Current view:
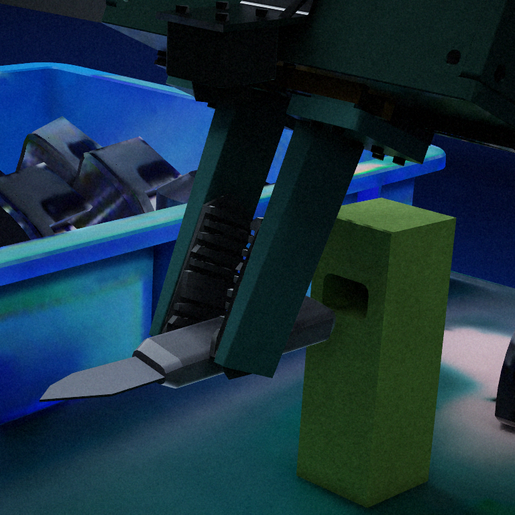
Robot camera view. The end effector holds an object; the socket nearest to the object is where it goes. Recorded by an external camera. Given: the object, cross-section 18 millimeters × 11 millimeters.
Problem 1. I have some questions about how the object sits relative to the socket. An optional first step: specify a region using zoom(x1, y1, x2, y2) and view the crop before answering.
zoom(210, 240, 450, 480)
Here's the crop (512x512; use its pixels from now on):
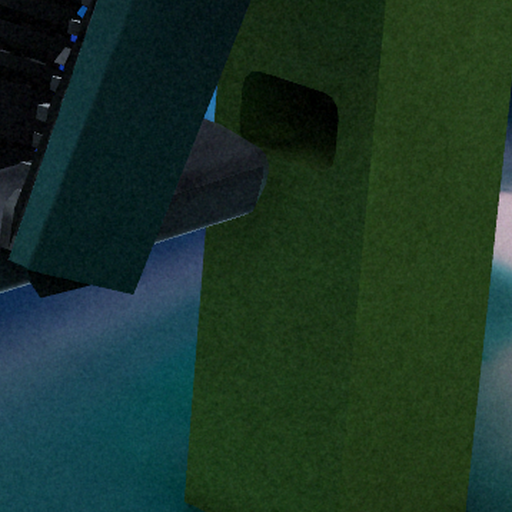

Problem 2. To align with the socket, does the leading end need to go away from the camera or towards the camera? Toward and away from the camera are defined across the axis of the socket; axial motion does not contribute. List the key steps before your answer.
Leading end at x=234, y=158, socket at x=288, y=121
Gap along the axis ≈ 16.5 mm
Pushed straight in, it lands at x=302, y=139
Its miss has a component of 9.1 px towards the camera
Scale that way ≈ 4.66 px/mm
Offset = 9.1 / 4.66 = 2.0 mm
Final answer: away

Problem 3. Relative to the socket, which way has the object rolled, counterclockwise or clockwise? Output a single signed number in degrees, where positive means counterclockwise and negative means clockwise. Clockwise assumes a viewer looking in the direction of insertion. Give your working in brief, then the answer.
Across its leading end, its midline runs from x=228, y=184 to x=240, y=132
Matched to the socket, that would run from x=232, y=186 to x=236, y=130
So it's rolled about 11° clockwise
Final answer: -11

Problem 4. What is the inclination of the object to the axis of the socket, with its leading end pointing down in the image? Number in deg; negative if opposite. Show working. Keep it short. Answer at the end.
Leading end at x=234, y=158
10 mm back along its center line: x=191, y=171
If it were straight, that would be at x=191, y=170
The difference has a component of 1.1 px down in the image
At about 6.54 px/mm, that's 1.1 / 6.54 = 0.2 mm
Its tail end leans asin(0.2 / 10) = 1° that way, so its leading end points up in the image
Final answer: -1

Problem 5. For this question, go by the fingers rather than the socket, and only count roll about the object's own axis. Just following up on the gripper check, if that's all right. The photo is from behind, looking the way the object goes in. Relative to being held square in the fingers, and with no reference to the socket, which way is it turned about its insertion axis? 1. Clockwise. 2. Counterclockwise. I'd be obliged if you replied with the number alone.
1

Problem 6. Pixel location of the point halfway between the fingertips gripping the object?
x=3, y=241

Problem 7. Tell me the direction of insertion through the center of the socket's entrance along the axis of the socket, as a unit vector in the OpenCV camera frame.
[0.69, -0.16, 0.70]

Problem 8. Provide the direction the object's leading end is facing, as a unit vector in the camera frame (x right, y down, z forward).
[0.69, -0.17, 0.70]

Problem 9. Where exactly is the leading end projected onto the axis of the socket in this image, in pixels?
x=219, y=139
